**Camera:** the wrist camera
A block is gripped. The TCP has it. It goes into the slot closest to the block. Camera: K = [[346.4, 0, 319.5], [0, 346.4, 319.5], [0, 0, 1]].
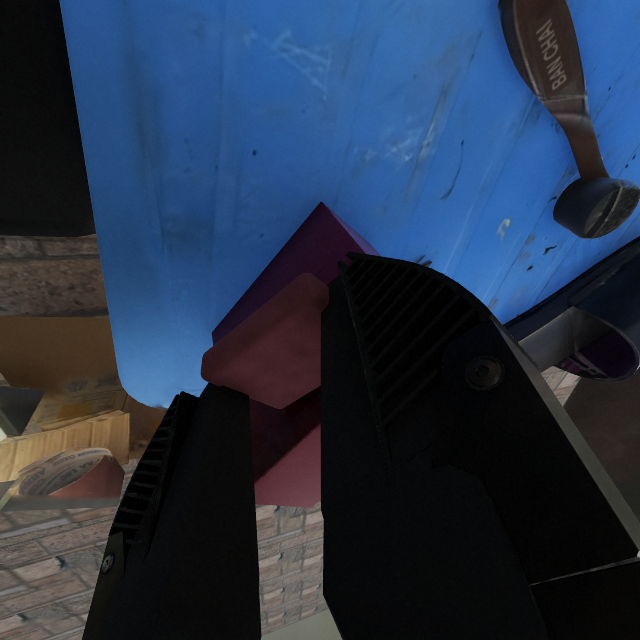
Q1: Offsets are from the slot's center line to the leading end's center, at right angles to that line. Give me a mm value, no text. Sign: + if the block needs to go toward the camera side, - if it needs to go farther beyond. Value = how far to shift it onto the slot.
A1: -7.7

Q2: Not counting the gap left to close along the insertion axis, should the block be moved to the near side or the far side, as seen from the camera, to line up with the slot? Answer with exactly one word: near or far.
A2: far

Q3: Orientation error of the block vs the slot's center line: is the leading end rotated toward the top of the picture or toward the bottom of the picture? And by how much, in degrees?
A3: Down, 4°

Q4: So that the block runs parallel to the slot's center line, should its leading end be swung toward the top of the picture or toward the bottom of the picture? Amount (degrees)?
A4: Up, 4°

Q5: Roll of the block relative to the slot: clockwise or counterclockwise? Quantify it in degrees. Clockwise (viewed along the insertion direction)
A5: Clockwise, 12°

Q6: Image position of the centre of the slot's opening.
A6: [328, 363]

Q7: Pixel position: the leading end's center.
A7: [327, 370]

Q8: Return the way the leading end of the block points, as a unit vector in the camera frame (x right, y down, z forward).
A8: [0.66, 0.44, 0.61]

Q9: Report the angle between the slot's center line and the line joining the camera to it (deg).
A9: 47°

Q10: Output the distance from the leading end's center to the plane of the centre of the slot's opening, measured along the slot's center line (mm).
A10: 6.3 mm

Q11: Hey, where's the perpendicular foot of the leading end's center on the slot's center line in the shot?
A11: [317, 358]

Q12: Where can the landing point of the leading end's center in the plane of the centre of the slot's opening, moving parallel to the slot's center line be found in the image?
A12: [338, 375]
